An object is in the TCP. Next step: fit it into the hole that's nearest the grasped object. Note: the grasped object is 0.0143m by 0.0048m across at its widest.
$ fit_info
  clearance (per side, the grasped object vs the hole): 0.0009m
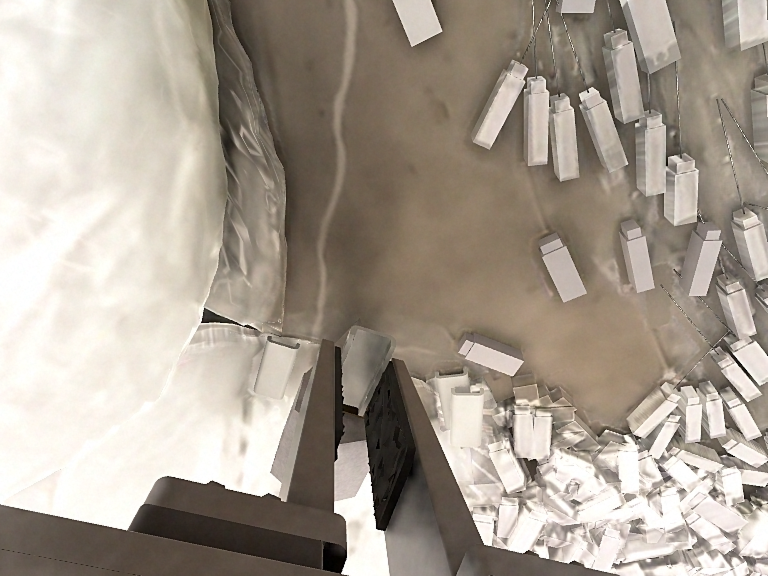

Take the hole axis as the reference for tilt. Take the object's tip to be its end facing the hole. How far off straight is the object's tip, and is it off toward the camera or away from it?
2°, away from the camera
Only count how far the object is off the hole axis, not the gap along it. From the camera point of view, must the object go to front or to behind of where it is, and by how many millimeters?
To behind, 4.0 mm
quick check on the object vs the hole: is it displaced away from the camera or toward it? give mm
toward the camera, 4.0 mm
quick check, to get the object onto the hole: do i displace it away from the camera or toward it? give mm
away from the camera, 4.0 mm
